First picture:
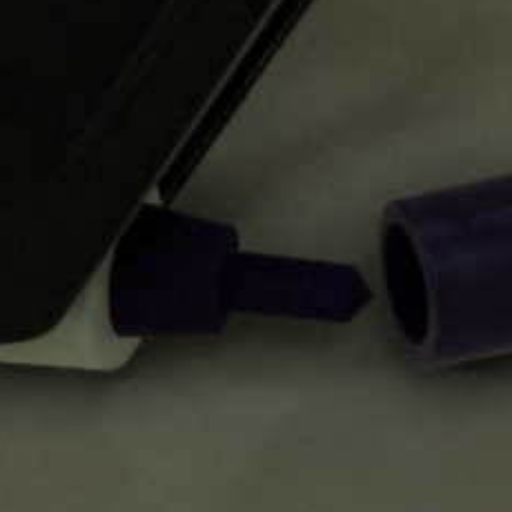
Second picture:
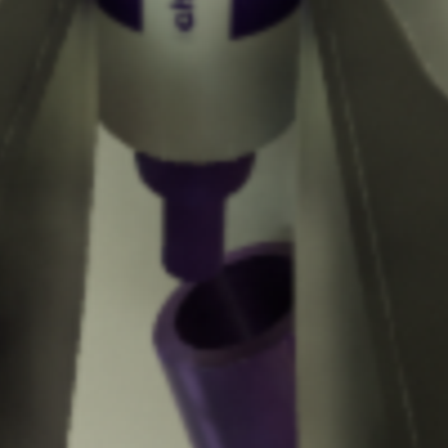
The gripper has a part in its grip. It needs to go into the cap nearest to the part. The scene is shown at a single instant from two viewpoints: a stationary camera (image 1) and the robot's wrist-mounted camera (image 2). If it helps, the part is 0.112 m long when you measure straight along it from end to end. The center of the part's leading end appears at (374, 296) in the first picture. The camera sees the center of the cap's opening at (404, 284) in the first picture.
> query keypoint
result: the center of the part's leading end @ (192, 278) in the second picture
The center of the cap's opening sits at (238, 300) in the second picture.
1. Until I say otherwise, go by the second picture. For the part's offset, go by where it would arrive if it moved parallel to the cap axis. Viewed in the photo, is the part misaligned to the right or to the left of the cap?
Left
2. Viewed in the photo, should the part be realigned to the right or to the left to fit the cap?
Right
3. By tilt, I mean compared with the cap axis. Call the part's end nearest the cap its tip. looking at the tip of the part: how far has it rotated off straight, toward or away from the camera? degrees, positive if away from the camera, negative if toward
+18°
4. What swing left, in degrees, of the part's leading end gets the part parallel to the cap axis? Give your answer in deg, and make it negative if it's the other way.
-19
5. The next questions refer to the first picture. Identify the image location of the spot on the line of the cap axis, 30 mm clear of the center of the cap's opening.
(7, 367)
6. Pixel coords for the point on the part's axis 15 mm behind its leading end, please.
(186, 275)
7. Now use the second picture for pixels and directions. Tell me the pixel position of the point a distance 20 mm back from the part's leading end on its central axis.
(196, 80)
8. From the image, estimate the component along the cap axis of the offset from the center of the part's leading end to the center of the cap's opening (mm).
3.5 mm
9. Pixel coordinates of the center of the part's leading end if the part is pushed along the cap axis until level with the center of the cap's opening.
(209, 314)
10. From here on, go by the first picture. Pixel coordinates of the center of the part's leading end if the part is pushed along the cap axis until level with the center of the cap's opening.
(414, 288)
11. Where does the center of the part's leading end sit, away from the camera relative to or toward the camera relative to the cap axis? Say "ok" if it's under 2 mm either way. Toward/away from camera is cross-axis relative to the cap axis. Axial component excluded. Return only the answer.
toward
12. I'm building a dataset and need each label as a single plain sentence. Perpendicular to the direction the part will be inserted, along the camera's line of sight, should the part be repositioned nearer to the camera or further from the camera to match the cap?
It should be repositioned further from the camera.
